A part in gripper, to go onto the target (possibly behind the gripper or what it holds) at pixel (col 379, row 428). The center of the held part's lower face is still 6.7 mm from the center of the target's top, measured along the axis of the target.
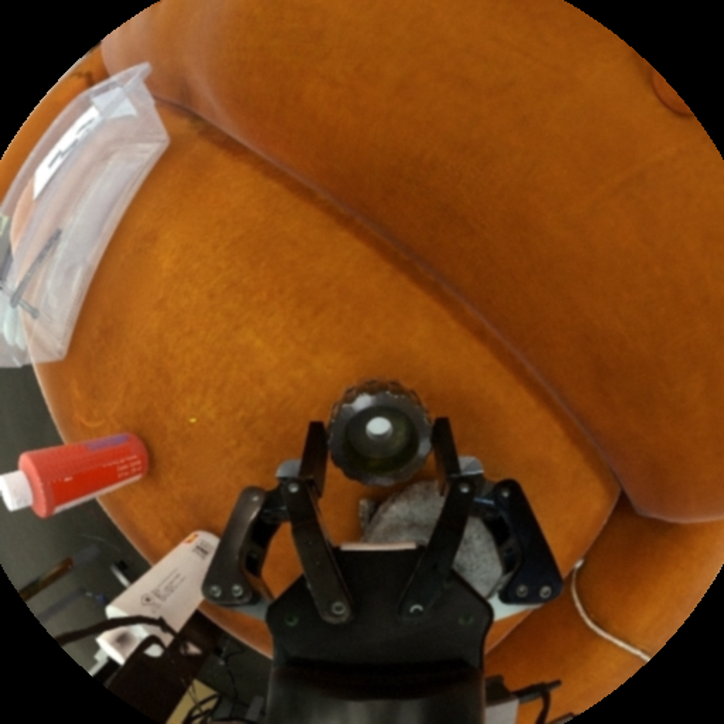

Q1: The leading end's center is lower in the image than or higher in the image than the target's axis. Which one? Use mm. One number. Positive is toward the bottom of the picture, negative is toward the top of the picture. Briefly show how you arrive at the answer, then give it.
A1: Leading end at x=378, y=422, target at x=379, y=428
Gap along the axis ≈ 6.7 mm
Pushed straight on, it lands at x=378, y=420
Its miss has a component of 7.4 px toward the top of the picture
Scale that way ≈ 1.49 px/mm
Offset = 7.4 / 1.49 = 5.0 mm
So: -5.0
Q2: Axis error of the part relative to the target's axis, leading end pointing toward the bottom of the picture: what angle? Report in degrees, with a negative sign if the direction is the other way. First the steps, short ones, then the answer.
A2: Leading end at x=378, y=422
30 mm back along its center line: x=380, y=441
If it were straight, that would be at x=379, y=432
The difference has a component of 9.5 px toward the bottom of the picture
At about 1.83 px/mm, that's 9.5 / 1.83 = 5.2 mm
Its tail end leans asin(5.2 / 30) = 10° that way, so its leading end points toward the top of the picture
So: -10
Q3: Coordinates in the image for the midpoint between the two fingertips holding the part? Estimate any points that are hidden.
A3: x=381, y=424
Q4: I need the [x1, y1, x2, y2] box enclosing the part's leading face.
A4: [329, 374, 426, 465]
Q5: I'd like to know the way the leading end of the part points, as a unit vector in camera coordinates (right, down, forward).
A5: [0.02, -0.14, 0.99]
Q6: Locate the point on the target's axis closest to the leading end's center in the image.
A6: x=379, y=430
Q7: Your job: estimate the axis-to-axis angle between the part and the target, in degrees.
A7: 10 degrees
